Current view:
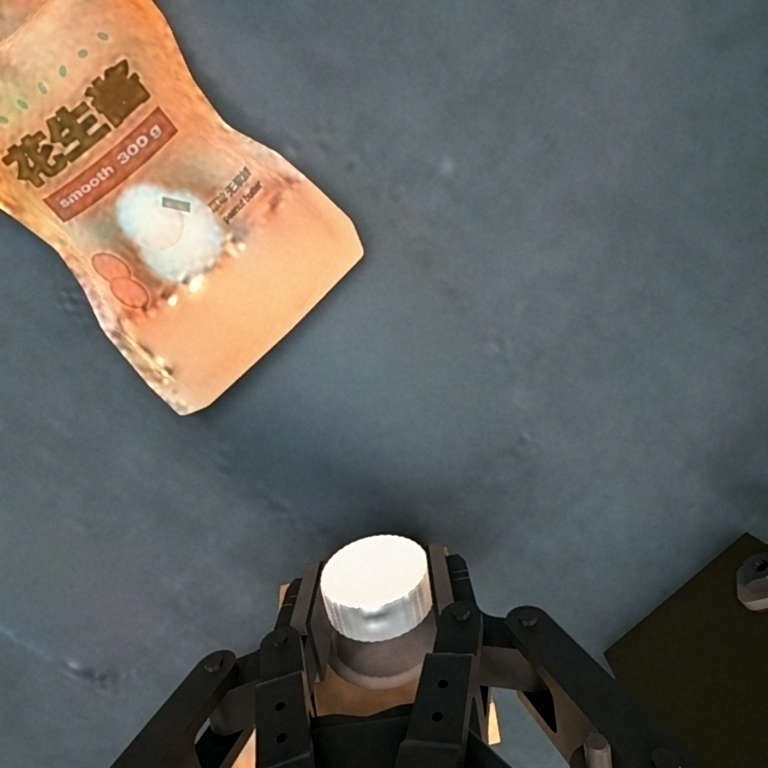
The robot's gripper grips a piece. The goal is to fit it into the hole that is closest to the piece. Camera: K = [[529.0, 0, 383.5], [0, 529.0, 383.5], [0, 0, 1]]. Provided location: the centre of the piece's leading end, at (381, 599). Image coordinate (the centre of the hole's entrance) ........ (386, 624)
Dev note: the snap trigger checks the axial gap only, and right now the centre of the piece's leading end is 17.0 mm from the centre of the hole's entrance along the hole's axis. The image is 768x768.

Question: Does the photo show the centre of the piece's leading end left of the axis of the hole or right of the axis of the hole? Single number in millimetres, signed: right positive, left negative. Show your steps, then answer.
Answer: Leading end at (381, 599), hole at (386, 624)
Gap along the axis ≈ 17.0 mm
Pushed straight in, it lands at (389, 630)
Its miss has a component of 1.4 px right
Scale that way ≈ 2.66 px/mm
Offset = 1.4 / 2.66 = 0.5 mm
=> 0.5
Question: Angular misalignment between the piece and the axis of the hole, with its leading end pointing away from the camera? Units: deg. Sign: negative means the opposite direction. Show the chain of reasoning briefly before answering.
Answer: If it were straight, the piece would be seen about 42° from end-on
It's seen about 50° from end-on
Its back end leans 50 - 42 = 8° farther from the camera, so its leading end points closer to the camera
=> -8
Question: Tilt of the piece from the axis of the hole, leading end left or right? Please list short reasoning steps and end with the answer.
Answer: Leading end at (381, 599)
10 mm back along its center line: (375, 576)
If it were straight, that would be at (375, 579)
The difference has a component of 1.2 px right
At about 2.84 px/mm, that's 1.2 / 2.84 = 0.4 mm
Its back end leans asin(0.4 / 10) = 2° that way, so its leading end points left
=> left
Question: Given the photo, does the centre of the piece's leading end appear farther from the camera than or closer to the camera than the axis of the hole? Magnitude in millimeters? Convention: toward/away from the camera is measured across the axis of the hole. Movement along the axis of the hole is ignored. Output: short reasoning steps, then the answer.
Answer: Leading end at (381, 599), hole at (386, 624)
Gap along the axis ≈ 17.0 mm
Pushed straight in, it lands at (389, 630)
Its miss has a component of 7.1 px closer to the camera
Scale that way ≈ 2.23 px/mm
Offset = 7.1 / 2.23 = 3.2 mm
=> closer, 3.2 mm
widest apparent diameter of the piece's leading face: 109 px
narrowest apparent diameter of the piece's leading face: 75 px
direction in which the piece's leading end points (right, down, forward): [0.18, 0.93, 0.32]
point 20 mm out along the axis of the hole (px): (376, 587)
